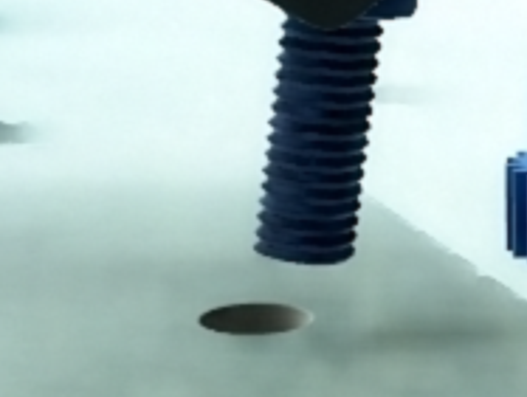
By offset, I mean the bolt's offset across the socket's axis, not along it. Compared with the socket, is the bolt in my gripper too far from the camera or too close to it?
It's too close to the camera.
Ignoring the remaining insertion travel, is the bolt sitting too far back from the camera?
No.
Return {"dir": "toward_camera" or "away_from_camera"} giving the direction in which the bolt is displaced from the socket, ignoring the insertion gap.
{"dir": "toward_camera"}
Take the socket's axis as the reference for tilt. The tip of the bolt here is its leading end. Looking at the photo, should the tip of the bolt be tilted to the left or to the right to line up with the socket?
To the right.
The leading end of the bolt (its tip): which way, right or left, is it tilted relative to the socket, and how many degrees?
Left, 8°
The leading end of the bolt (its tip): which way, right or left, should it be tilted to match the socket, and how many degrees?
Right, 8°
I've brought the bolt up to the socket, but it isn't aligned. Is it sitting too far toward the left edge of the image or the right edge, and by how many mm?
The right edge, 4 mm
